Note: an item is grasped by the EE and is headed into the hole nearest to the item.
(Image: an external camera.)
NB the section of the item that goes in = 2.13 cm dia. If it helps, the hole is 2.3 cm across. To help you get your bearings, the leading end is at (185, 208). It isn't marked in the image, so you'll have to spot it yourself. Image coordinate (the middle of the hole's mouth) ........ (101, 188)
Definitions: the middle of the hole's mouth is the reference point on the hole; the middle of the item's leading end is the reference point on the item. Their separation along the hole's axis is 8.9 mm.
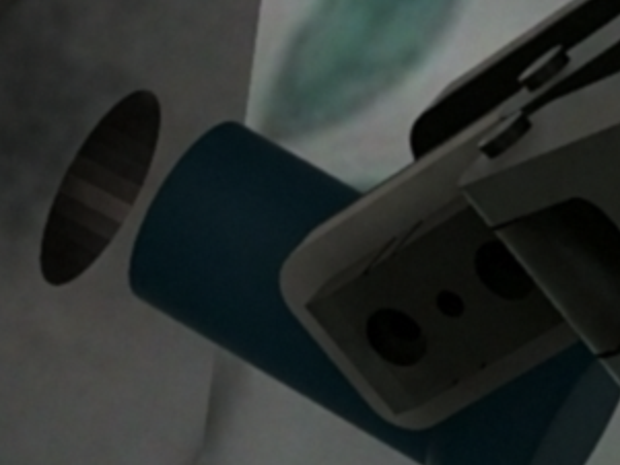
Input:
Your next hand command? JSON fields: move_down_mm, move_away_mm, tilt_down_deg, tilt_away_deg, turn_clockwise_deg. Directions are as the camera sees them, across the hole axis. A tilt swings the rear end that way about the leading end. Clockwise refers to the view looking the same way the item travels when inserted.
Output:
{"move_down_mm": 2.2, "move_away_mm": -1.6, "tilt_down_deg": -2, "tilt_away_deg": 1, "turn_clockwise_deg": 0}

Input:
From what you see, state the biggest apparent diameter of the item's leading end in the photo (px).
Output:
202 px

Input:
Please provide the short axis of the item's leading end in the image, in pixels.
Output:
67 px

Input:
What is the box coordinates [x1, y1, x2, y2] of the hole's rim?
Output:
[39, 89, 160, 286]

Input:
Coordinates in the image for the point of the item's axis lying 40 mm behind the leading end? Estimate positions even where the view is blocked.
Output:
(504, 393)

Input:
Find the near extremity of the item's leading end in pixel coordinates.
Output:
(155, 192)

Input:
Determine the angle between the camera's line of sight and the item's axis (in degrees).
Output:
71 deg

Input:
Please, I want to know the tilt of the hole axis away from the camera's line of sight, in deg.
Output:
70 deg

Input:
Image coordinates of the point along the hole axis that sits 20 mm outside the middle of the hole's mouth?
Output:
(261, 271)

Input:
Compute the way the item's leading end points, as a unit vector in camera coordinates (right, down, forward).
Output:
[-0.82, -0.49, 0.30]

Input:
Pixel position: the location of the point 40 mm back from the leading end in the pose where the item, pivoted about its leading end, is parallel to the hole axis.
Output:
(513, 379)

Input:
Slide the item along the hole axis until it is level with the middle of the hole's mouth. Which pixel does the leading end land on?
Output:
(115, 172)
